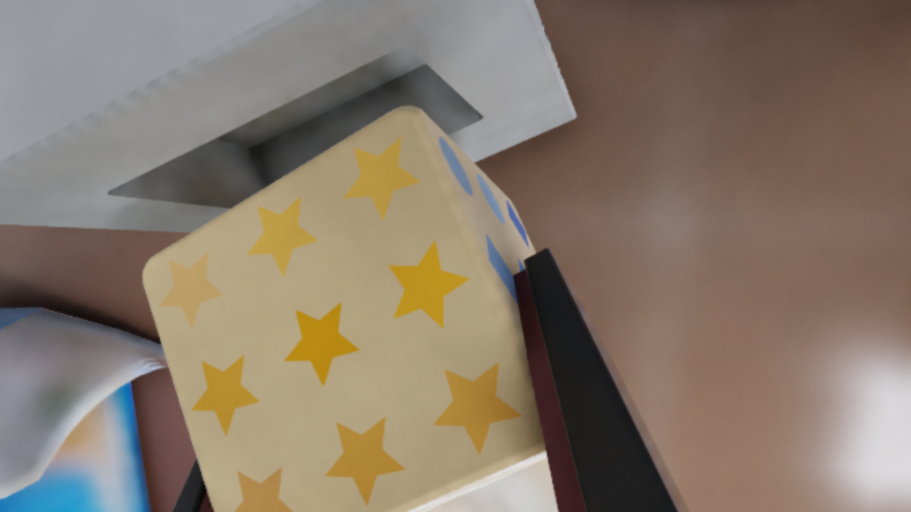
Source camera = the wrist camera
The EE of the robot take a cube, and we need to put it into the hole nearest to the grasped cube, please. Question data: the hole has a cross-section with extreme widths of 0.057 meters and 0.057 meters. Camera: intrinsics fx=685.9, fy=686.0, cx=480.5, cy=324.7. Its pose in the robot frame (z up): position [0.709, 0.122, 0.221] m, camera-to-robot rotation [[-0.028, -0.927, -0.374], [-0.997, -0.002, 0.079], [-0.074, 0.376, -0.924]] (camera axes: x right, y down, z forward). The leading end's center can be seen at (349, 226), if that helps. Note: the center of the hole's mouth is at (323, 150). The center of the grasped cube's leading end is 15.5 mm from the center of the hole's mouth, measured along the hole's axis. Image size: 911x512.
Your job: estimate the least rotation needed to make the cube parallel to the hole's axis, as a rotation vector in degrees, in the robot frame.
[4, -13, -5]
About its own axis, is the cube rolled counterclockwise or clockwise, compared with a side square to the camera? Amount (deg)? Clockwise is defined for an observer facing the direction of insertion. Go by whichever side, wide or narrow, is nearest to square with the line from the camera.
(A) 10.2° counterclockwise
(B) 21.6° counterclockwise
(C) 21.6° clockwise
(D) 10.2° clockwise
B
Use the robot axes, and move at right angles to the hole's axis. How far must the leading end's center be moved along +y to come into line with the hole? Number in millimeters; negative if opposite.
-1
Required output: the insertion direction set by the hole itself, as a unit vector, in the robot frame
[0.88, 0.35, -0.30]
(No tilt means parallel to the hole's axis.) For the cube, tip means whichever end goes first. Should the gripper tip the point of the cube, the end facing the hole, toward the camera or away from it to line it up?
Toward the camera
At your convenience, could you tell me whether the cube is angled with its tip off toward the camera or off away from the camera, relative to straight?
Away
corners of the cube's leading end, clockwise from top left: (132, 263), (410, 93), (511, 198), (312, 307)
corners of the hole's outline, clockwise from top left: (101, 194), (405, 44), (485, 118), (274, 213)
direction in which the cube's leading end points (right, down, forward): [-0.39, -0.89, 0.23]
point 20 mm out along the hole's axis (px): (359, 245)
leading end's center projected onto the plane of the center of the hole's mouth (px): (321, 152)
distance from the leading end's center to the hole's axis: 1 mm
